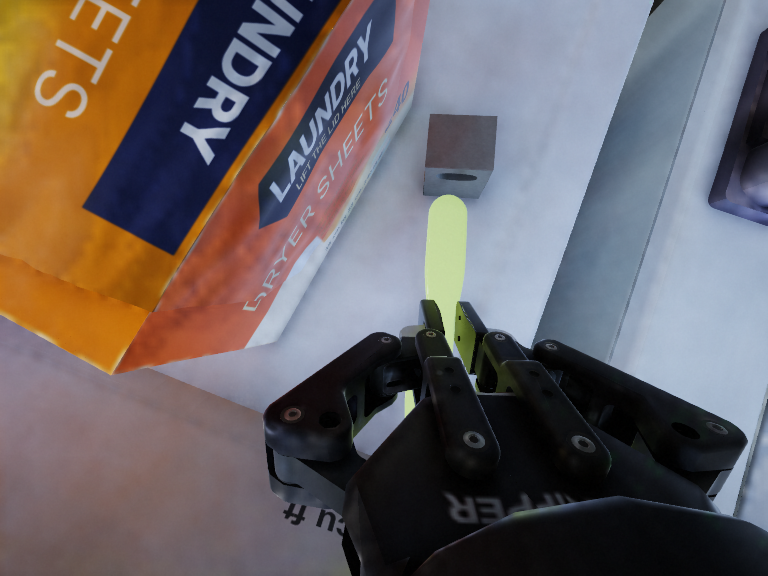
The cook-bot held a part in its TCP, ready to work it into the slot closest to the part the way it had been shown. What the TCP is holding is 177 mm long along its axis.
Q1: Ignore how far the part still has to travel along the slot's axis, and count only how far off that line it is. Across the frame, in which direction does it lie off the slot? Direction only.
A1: left
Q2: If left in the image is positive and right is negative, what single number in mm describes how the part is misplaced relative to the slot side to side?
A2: +3.2 mm
